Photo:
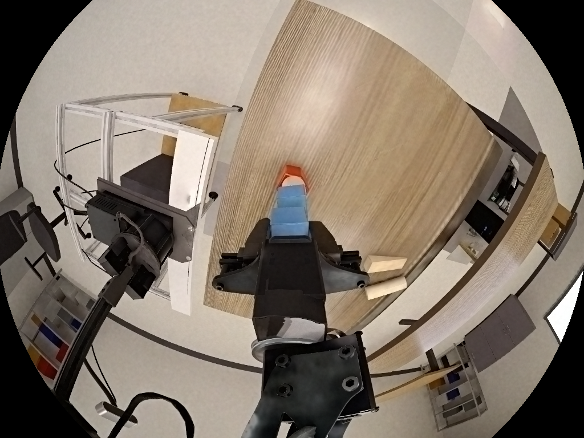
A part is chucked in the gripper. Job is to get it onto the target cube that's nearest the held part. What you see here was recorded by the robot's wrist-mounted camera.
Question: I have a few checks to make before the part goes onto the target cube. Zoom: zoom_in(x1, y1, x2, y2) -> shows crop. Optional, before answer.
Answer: zoom_in(230, 160, 330, 260)
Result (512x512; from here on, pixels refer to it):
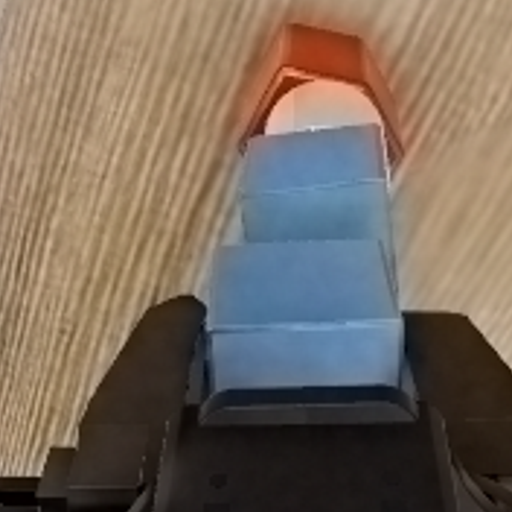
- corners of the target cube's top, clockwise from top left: (235, 195), (388, 178), (402, 313), (259, 328)
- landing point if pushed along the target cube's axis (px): (302, 265)
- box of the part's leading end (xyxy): [212, 236, 385, 389]

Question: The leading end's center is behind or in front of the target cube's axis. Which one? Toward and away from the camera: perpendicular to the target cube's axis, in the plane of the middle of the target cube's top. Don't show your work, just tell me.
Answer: behind

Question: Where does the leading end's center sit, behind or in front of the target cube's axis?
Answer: behind
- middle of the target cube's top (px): (321, 256)
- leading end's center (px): (301, 315)

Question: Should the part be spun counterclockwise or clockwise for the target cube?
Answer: Counterclockwise

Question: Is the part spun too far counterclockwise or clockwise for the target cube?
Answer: Clockwise
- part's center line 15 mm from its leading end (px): (304, 360)
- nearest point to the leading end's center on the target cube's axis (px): (321, 306)
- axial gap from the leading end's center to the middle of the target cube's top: 18.5 mm
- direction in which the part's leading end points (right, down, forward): [-0.05, -0.48, 0.87]

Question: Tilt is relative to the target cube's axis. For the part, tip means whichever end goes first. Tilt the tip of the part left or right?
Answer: Right

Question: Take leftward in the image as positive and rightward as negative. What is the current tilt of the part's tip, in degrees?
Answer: 3°
